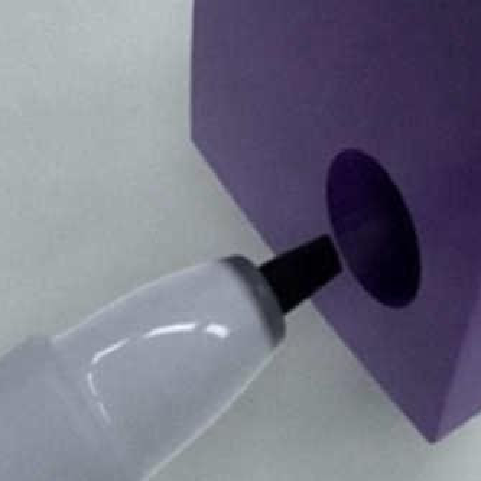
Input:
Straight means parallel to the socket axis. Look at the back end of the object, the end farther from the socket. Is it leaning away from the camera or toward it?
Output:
Away
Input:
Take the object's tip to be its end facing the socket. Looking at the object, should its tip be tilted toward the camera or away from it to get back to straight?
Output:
away
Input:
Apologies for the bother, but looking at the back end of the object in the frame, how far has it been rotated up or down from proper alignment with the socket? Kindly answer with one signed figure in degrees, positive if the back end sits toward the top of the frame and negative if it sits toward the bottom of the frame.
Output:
-5°
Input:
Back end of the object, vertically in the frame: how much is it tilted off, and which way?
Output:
5°, down
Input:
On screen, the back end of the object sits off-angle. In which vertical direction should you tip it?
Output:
Up
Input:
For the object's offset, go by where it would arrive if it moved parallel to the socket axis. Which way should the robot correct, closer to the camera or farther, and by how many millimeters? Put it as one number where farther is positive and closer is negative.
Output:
+2 mm
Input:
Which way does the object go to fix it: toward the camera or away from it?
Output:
Away from the camera, 2 mm.
